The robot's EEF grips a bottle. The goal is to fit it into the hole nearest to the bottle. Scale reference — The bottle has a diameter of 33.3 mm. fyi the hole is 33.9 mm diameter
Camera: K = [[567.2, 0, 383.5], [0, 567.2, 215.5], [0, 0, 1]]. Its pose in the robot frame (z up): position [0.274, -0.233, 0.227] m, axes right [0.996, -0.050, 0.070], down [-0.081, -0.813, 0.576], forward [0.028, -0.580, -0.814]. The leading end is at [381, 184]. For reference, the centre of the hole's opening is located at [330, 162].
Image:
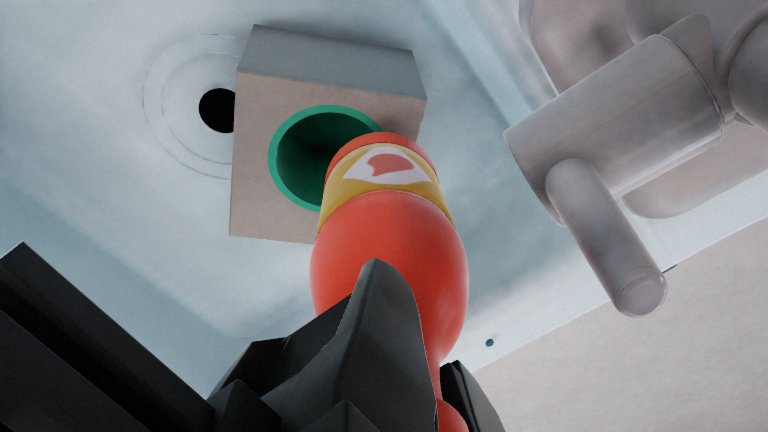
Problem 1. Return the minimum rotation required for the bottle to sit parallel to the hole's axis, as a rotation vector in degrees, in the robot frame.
[12, 1, 0]
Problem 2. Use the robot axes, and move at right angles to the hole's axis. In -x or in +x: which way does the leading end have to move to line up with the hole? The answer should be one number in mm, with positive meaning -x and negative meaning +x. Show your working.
Move right ≈ -14.9 mm, along [1.00, -0.03, 0.00]
Move away from the camera ≈ -1.9 mm, along [-0.03, -1.00, 0.00]
x: -14.9 × 1.0 + -1.9 × -0.03 = -14.8 mm
Answer: 14.8
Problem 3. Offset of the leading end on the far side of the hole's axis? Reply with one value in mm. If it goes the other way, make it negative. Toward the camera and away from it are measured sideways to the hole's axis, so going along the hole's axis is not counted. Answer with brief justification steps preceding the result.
Leading end at [381, 184], hole at [330, 162]
Gap along the axis ≈ 11.8 mm
Pushed straight in, it lands at [378, 165]
Its miss has a component of 5.2 px away from the camera
Scale that way ≈ 2.77 px/mm
Offset = 5.2 / 2.77 = 1.9 mm
Answer: 1.9
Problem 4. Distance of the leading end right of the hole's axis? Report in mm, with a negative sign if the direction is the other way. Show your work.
Leading end at [381, 184], hole at [330, 162]
Gap along the axis ≈ 11.8 mm
Pushed straight in, it lands at [378, 165]
Its miss has a component of 47.6 px right
Scale that way ≈ 3.19 px/mm
Offset = 47.6 / 3.19 = 14.9 mm
Answer: 14.9
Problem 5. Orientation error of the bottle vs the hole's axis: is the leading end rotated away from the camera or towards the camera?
Away
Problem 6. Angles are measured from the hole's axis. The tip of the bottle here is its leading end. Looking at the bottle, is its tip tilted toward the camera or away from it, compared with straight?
away
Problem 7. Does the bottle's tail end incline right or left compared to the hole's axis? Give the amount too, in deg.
Left, 2°
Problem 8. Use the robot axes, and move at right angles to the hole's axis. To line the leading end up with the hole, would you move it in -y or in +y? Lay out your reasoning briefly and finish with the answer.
Move right ≈ -14.9 mm, along [1.00, -0.03, 0.00]
Move away from the camera ≈ -1.9 mm, along [-0.03, -1.00, 0.00]
y: -14.9 × -0.03 + -1.9 × -1.0 = 2.3 mm
Answer: +y
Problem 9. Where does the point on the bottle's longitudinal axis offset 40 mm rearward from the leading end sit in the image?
[386, 243]
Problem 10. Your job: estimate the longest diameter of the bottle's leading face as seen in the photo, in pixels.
111 px
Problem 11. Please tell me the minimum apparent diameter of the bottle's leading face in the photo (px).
104 px
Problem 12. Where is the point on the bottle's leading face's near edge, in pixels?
[379, 130]
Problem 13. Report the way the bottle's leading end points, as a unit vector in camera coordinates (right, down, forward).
[-0.03, -0.39, 0.92]
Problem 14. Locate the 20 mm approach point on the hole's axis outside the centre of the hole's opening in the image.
[330, 197]
